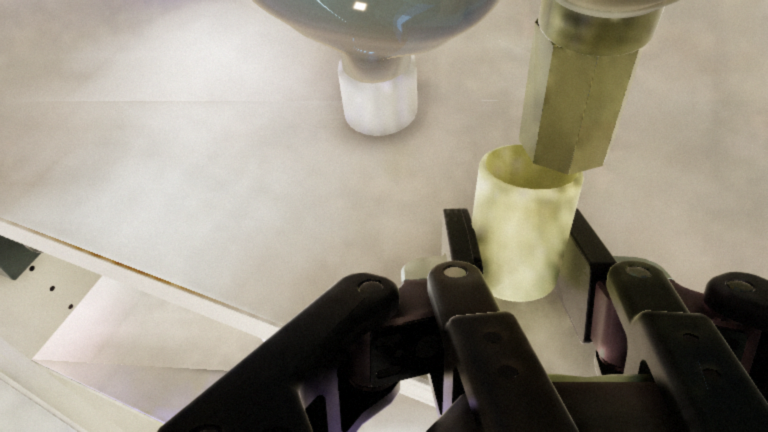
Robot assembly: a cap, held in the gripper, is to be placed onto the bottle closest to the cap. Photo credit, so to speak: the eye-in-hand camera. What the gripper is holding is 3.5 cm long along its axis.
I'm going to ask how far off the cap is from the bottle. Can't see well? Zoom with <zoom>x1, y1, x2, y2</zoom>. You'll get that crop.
<zoom>430, 30, 720, 320</zoom>
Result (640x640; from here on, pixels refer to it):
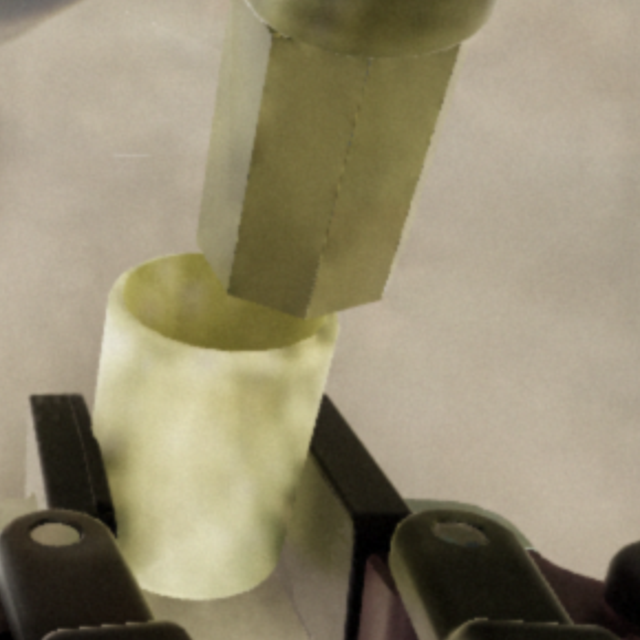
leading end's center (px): (223, 299)
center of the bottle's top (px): (299, 246)
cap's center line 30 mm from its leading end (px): (189, 511)
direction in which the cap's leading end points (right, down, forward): [-0.01, -0.82, -0.57]

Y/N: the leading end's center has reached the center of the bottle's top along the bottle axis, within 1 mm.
no
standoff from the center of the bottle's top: 9.0 mm
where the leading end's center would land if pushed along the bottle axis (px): (233, 239)

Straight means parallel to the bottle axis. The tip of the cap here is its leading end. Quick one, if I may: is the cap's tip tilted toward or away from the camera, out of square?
Away

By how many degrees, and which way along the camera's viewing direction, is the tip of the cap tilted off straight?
17° away from the camera
